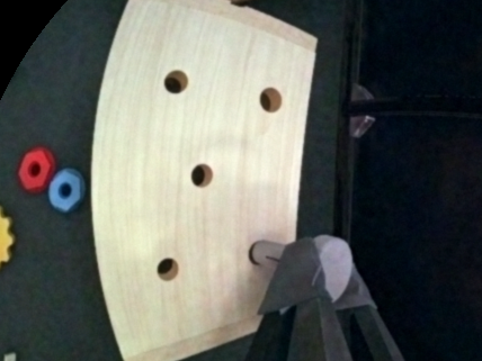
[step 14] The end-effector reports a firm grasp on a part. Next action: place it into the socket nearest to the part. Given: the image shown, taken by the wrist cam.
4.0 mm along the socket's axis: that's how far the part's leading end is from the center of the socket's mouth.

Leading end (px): (261, 251)
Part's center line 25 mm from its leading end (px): (290, 259)
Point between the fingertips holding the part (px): (327, 250)
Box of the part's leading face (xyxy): [252, 239, 270, 263]
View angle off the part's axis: 42.1 degrees
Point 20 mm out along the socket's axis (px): (277, 261)
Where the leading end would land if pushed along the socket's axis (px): (257, 249)

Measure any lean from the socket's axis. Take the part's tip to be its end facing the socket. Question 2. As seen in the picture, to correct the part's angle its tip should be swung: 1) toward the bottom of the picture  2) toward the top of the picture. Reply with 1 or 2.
2

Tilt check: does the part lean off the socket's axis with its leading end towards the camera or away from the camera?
Towards
